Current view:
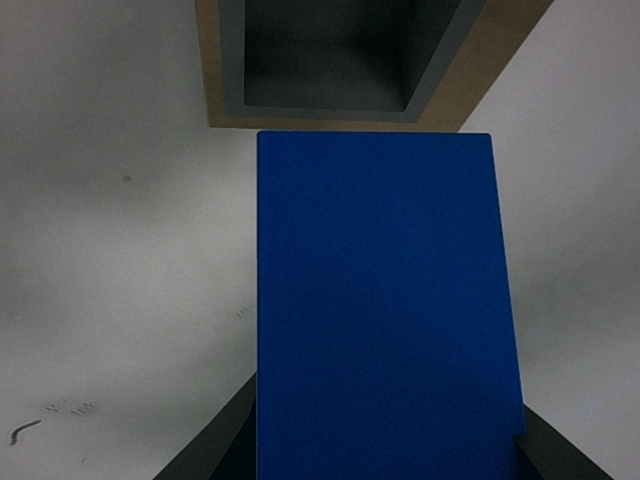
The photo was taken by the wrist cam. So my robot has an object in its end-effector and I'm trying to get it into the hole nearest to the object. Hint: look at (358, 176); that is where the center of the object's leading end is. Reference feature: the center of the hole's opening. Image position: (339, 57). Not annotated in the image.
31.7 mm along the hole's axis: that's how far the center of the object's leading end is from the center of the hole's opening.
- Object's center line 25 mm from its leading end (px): (363, 285)
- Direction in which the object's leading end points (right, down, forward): [-0.03, -0.96, 0.26]
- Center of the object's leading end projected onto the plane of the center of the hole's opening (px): (350, 57)
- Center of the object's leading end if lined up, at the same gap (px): (345, 176)
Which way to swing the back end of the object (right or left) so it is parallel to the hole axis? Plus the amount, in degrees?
0.6° right
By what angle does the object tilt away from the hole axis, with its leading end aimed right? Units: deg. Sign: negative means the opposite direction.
0.6
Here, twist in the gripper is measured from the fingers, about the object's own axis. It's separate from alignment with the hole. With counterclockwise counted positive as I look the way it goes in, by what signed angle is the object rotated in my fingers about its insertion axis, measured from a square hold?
-10.5°
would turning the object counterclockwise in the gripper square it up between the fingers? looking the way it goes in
yes
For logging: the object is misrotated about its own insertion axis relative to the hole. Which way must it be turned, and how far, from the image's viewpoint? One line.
clockwise 2.7 degrees
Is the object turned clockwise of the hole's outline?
No.
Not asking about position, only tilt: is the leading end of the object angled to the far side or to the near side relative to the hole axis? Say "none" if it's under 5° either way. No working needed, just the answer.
none
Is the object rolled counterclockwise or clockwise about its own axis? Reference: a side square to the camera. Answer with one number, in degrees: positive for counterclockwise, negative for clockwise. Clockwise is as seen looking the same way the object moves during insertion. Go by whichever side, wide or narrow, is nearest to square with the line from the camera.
-9.9
